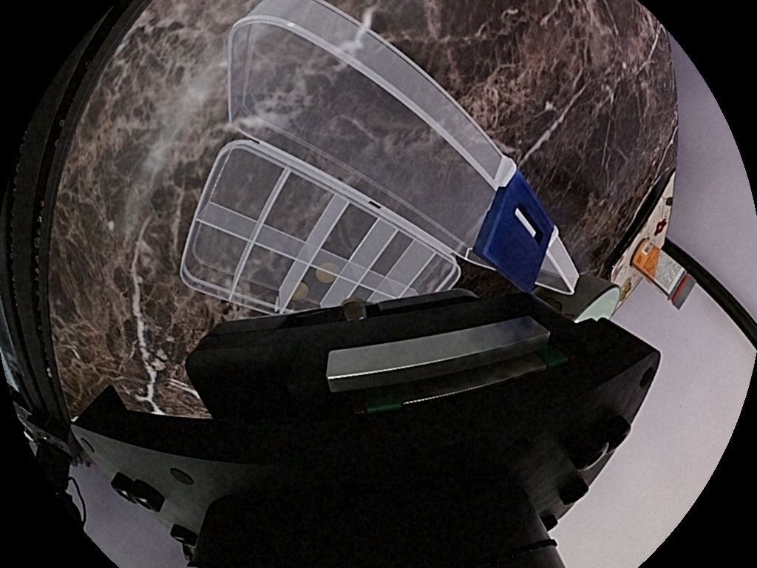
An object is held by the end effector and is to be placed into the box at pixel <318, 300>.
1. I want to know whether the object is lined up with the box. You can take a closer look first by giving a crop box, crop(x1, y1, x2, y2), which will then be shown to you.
crop(250, 200, 460, 410)
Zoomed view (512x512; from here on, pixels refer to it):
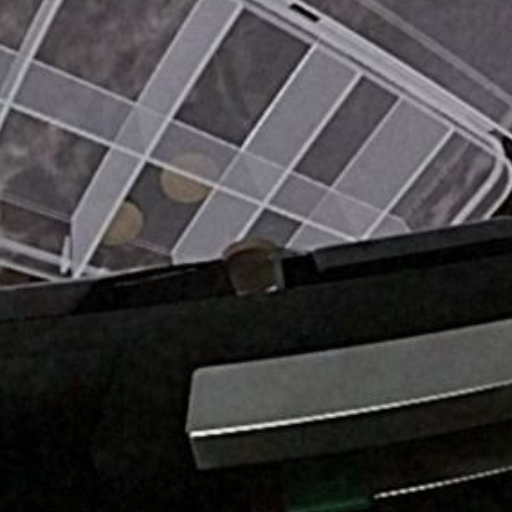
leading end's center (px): (251, 255)
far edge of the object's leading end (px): (256, 276)
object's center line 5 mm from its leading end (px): (253, 273)
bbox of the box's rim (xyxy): [76, 161, 261, 313]
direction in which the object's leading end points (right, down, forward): [-0.14, -0.63, 0.77]
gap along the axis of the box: 3 mm
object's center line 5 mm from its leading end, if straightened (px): (257, 272)
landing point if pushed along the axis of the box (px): (247, 243)
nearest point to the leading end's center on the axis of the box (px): (168, 257)
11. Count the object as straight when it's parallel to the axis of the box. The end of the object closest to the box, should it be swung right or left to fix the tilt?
It should be swung left.
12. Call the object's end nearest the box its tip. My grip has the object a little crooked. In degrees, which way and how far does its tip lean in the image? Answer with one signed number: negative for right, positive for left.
-10°
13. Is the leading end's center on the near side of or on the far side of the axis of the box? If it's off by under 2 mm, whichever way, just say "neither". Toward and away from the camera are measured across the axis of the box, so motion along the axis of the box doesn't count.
far side
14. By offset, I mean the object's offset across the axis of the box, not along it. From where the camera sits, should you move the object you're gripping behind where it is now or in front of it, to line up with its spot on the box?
In front
